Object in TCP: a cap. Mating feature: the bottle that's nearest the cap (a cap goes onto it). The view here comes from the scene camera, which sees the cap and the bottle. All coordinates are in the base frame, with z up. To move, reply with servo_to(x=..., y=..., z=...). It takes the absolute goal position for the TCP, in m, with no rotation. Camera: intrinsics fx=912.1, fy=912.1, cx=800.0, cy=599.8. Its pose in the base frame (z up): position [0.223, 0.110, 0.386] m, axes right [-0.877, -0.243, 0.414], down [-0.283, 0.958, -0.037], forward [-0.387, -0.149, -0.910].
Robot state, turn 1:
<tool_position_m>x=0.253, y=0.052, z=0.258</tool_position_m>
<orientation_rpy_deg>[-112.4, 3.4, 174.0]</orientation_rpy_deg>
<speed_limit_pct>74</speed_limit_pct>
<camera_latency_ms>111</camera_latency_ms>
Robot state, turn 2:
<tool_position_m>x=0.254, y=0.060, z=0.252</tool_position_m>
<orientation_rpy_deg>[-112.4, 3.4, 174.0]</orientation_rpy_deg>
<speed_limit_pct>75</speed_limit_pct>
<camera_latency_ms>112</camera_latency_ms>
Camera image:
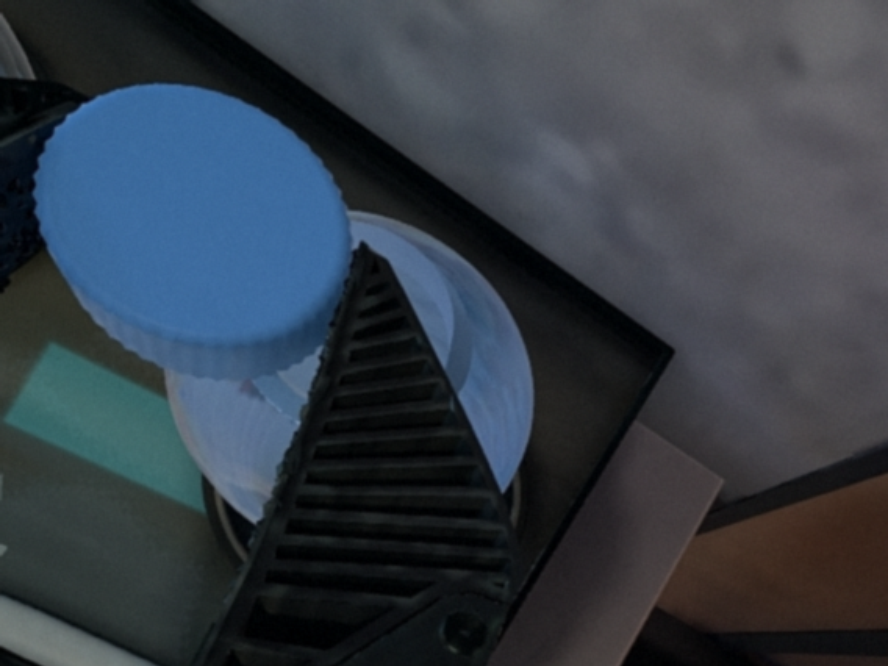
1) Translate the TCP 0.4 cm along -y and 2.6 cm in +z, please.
servo_to(x=0.254, y=0.056, z=0.278)
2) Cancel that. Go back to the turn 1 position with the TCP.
servo_to(x=0.253, y=0.052, z=0.258)
